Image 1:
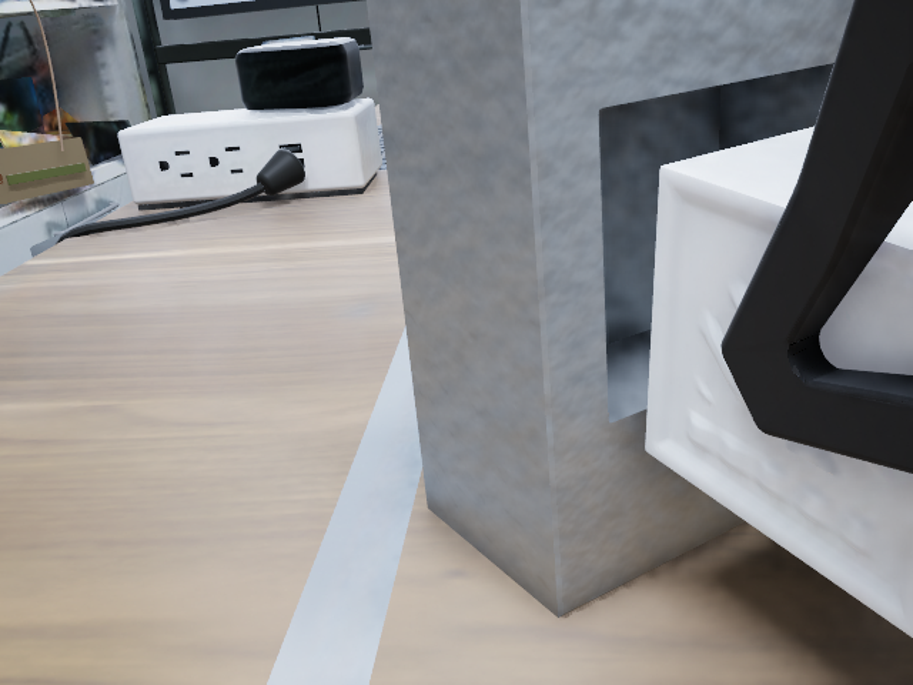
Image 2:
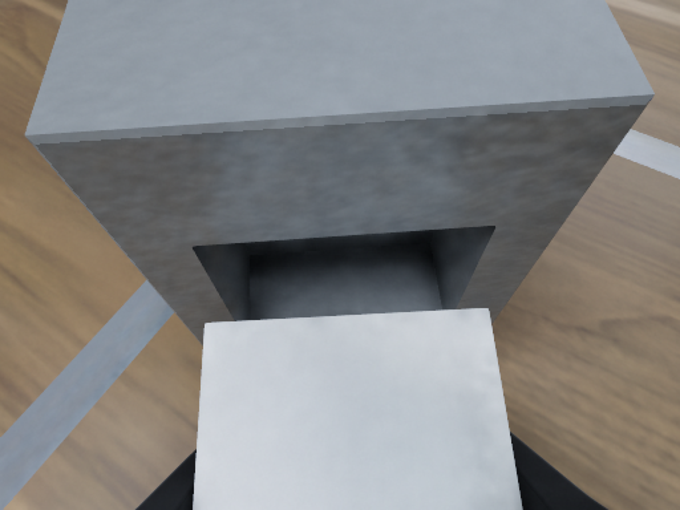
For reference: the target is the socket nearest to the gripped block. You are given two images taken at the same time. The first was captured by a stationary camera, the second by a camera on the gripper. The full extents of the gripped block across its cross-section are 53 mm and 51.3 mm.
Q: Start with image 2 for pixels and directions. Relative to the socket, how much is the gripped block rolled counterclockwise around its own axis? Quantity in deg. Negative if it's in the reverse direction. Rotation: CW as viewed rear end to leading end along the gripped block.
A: +1

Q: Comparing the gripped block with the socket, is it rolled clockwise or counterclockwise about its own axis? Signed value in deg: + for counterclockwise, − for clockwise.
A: +1

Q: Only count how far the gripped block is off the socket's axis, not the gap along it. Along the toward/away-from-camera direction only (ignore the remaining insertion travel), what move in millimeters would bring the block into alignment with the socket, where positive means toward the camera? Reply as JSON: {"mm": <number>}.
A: {"mm": 5.0}

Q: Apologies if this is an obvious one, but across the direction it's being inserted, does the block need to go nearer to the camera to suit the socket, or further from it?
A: nearer

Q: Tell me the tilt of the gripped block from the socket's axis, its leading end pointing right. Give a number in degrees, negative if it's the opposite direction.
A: +1

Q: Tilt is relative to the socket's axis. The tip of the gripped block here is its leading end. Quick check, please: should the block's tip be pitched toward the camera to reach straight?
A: No

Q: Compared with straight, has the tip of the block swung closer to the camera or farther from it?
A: closer
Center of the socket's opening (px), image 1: x=725, y=240
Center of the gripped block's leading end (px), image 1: x=765, y=278
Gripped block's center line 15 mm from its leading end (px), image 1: x=837, y=308
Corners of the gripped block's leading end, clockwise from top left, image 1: x=656, y=164, x=889, y=105, x=846, y=362, x=642, y=450
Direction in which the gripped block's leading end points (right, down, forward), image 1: [-0.51, -0.38, 0.77]
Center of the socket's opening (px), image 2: x=346, y=296
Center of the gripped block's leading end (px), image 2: x=348, y=342
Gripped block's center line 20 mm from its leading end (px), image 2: x=353, y=433
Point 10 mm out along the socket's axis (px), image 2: x=349, y=337
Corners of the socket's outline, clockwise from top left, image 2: x=191, y=246, x=496, y=225, x=446, y=328, x=247, y=342
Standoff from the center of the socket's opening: 9.5 mm
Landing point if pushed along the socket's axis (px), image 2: x=345, y=304
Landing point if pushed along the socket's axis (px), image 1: x=723, y=267
